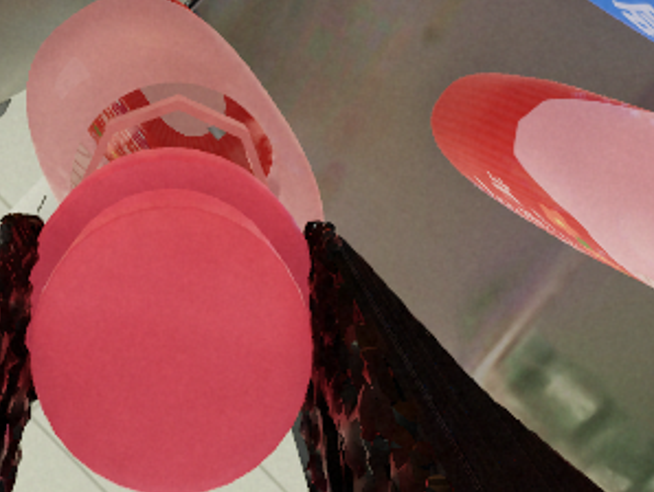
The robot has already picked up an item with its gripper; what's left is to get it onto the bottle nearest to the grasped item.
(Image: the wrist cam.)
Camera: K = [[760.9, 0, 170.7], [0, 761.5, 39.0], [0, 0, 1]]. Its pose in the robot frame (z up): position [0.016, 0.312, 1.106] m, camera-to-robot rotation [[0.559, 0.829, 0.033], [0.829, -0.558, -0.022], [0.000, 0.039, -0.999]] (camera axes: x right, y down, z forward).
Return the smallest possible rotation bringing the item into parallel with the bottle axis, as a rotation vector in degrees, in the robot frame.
[4, 6, 0]

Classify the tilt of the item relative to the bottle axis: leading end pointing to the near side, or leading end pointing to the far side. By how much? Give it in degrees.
7° to the far side

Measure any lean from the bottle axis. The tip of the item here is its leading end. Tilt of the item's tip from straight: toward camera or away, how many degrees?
Away, 7°
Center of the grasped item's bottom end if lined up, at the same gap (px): [175, 230]
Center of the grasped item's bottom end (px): [171, 285]

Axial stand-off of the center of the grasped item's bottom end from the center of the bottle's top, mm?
Can't tell exactly from nearly end-on: roughly 13 to 26 mm. A look from the side would help.

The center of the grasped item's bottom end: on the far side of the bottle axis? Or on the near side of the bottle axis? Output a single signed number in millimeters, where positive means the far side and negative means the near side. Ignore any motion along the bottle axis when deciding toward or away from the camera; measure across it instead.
7.5
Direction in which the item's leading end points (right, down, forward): [0.00, 0.09, 1.00]
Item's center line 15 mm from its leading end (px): [171, 317]
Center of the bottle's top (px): [174, 199]
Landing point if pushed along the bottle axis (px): [171, 247]

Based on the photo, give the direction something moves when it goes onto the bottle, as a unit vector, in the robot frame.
[0.00, 0.00, -1.00]

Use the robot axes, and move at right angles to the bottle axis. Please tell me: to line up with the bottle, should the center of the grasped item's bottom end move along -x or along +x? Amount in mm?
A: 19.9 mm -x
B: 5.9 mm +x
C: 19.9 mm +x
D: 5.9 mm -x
D
